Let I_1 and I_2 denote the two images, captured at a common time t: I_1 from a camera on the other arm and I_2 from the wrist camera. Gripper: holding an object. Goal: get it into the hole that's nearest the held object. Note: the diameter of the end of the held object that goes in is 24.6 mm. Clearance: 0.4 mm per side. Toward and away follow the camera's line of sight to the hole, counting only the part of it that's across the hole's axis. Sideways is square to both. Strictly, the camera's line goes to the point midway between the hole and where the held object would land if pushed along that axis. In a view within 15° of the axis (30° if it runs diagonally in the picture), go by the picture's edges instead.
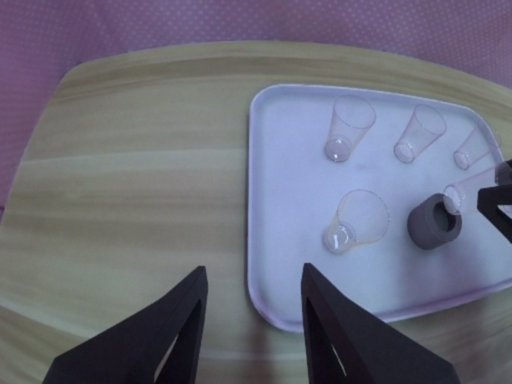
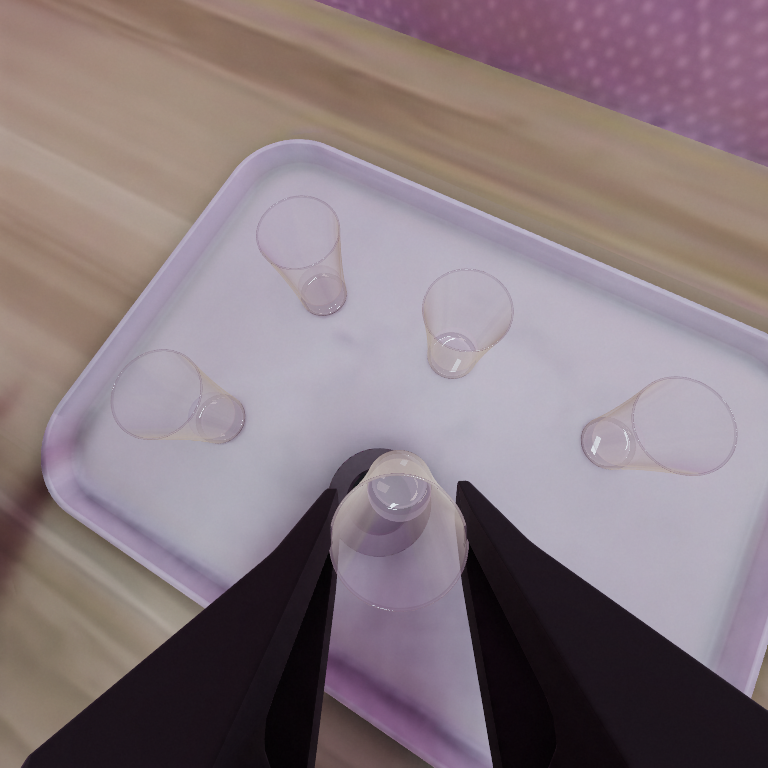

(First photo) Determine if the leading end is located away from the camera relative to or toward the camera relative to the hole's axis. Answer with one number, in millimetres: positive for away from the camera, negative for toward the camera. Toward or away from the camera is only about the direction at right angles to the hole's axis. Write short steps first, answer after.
Leading end at x=451, y=199, hole at x=444, y=216
Gap along the axis ≈ 9.2 mm
Pushed straight in, it lands at x=444, y=204
Its miss has a component of 5.8 px away from the camera
Scale that way ≈ 0.83 px/mm
Offset = 5.8 / 0.83 = 7.0 mm
Answer: 7.0

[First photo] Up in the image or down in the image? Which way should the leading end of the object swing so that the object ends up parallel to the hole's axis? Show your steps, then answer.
Leading end at x=451, y=199
20 mm back along its center line: x=470, y=195
If it were straight, that would be at x=466, y=189
The difference has a component of 7.5 px down in the image
At about 1.35 px/mm, that's 7.5 / 1.35 = 5.6 mm
Its rear end leans asin(5.6 / 20) = 16° that way, so its leading end points up in the image
Answer: down
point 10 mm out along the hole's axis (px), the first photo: x=452, y=212
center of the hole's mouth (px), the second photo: x=378, y=500
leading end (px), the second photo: x=399, y=481
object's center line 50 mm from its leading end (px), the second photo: x=397, y=535
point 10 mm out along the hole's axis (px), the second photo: x=377, y=501
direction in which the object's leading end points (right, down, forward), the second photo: [0.05, -0.03, 1.00]
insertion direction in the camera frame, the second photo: [0.05, 0.25, 0.97]
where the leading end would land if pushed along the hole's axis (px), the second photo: x=399, y=481
